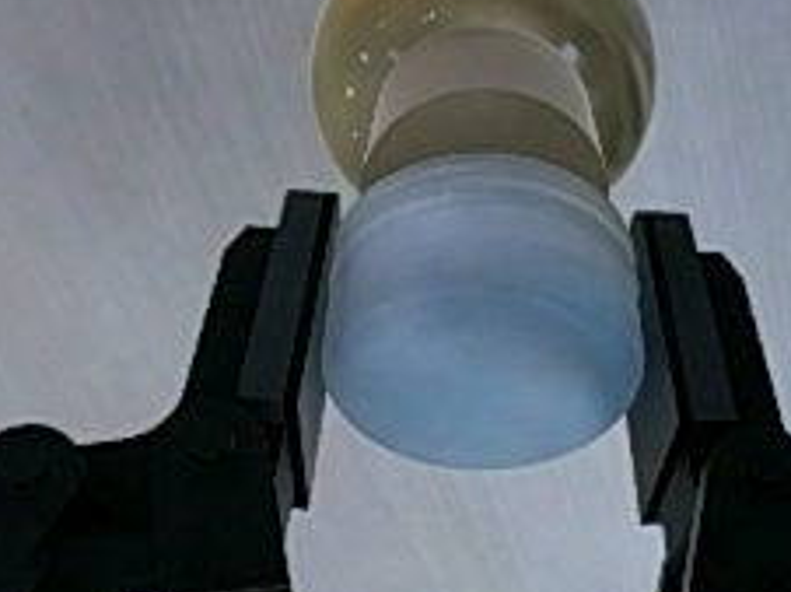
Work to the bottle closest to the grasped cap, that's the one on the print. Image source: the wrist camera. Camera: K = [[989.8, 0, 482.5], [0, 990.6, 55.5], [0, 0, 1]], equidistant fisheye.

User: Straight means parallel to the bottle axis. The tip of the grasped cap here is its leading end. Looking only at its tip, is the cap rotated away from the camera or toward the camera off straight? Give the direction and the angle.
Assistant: Toward the camera, 11.9°
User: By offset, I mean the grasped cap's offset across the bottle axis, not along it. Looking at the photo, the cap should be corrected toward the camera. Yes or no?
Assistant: Yes
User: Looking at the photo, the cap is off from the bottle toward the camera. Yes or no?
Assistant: No
